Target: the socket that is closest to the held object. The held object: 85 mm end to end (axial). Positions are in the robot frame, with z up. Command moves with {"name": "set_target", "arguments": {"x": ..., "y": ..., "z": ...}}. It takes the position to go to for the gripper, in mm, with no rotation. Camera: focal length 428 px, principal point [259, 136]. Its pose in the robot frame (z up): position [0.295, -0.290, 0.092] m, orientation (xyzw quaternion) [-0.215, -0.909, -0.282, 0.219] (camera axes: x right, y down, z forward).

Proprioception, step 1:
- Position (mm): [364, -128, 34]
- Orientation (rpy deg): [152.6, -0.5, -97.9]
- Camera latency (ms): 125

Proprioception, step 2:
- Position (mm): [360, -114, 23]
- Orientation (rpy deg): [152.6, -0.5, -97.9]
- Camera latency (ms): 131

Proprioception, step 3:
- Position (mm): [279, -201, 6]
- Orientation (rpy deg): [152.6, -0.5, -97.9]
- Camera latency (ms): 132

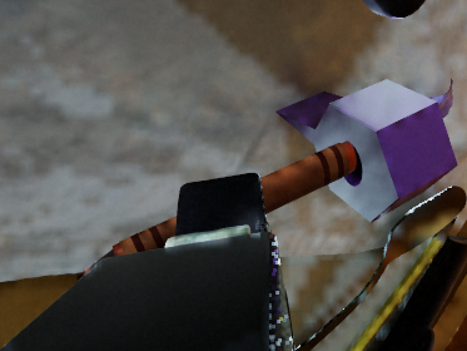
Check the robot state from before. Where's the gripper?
[279, -201, 6]

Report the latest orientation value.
[152.6, -0.5, -97.9]

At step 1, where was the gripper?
[364, -128, 34]
